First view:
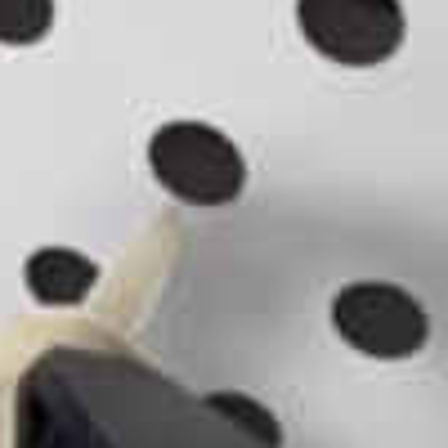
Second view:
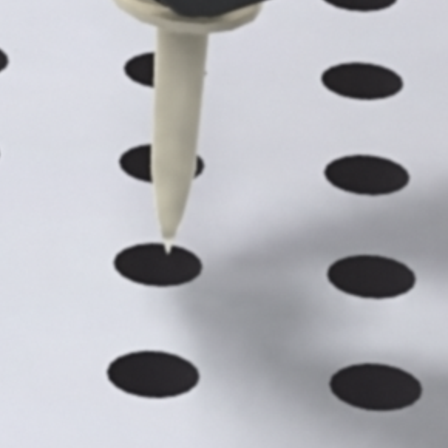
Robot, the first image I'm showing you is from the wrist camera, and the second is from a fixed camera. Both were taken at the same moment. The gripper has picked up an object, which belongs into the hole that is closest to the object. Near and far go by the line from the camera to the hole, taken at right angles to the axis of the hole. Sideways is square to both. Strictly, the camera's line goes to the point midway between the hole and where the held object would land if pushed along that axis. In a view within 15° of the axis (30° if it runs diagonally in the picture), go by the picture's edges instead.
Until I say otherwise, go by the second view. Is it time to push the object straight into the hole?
No. Tilt the object's tail end 3° toward the camera, pivoting on its leading end. Move the object 3 mm away from the camera. Then guide it straight in.
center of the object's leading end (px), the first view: (179, 200)
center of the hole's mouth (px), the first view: (196, 163)
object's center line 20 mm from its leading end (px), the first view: (108, 320)
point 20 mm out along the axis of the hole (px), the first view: (119, 286)
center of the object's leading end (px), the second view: (167, 254)
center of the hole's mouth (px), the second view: (157, 264)
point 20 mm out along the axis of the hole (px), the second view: (167, 109)
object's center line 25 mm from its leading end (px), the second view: (181, 53)
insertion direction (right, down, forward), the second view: [-0.04, 0.87, 0.49]
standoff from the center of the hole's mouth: 3 mm
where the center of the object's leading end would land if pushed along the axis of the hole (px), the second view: (166, 276)
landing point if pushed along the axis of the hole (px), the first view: (189, 184)
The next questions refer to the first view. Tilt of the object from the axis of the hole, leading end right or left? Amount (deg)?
left, 1°
